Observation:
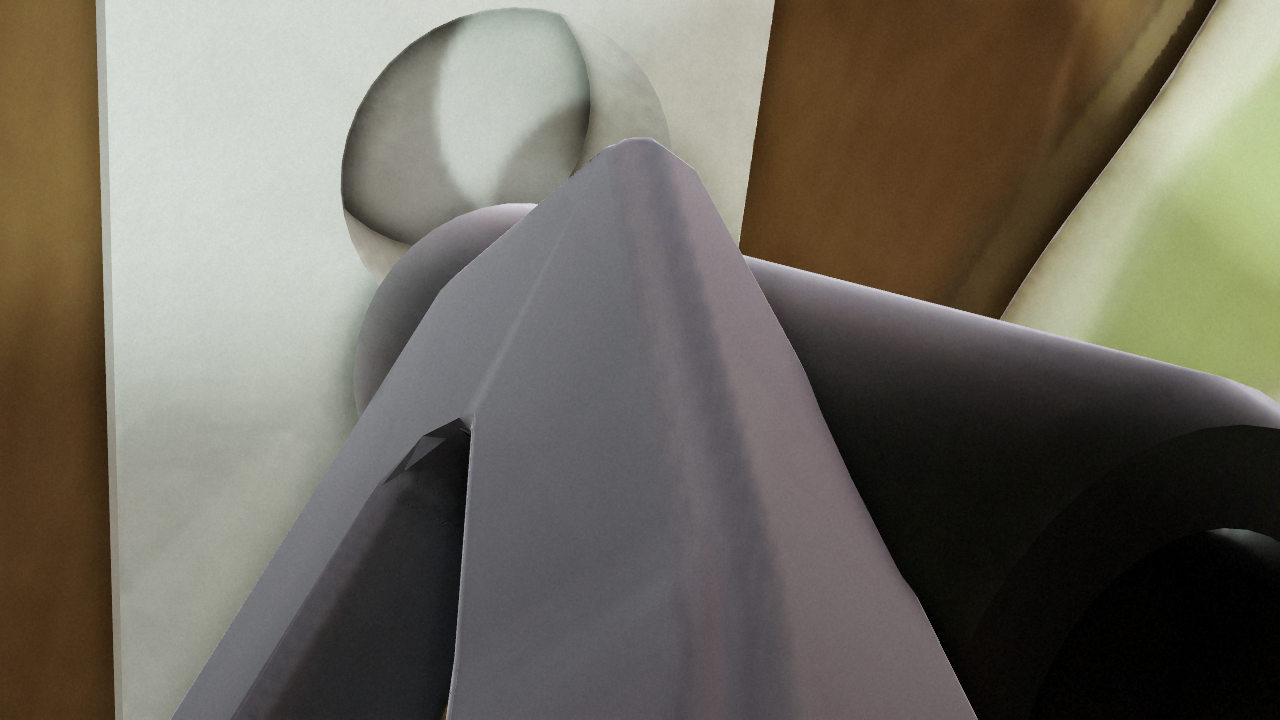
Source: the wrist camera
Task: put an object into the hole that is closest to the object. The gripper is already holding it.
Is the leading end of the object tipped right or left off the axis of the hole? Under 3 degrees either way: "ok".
Left

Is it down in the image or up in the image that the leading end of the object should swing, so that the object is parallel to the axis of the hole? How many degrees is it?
Up, 11 degrees

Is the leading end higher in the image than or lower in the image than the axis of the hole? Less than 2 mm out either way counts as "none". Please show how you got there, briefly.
Leading end at [503, 361], hole at [512, 179]
Gap along the axis ≈ 6.6 mm
Pushed straight in, it lands at [478, 322]
Its miss has a component of 137.8 px down in the image
Scale that way ≈ 14.71 px/mm
Offset = 137.8 / 14.71 = 9.4 mm
Answer: Lower
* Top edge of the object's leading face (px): [486, 205]
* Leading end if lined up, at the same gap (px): [540, 211]
